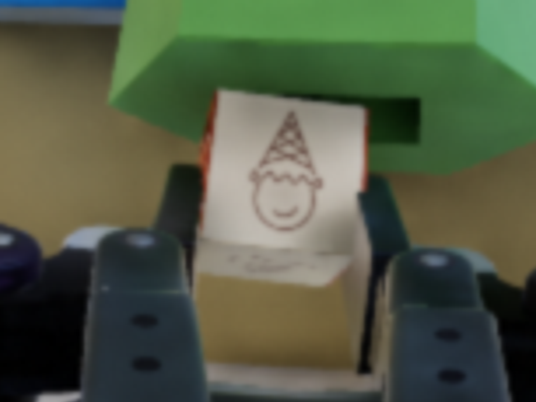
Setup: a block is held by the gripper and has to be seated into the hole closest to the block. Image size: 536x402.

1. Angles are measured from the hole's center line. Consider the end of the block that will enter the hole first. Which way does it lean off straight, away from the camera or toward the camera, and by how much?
Away from the camera, 4°
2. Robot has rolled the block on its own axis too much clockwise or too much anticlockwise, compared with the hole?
clockwise
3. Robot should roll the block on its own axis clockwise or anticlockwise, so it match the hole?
anticlockwise
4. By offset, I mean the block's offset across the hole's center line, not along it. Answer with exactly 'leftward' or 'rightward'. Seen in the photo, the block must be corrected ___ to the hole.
rightward
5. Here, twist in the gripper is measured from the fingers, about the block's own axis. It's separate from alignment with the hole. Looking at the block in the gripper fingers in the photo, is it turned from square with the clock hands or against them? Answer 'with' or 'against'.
with
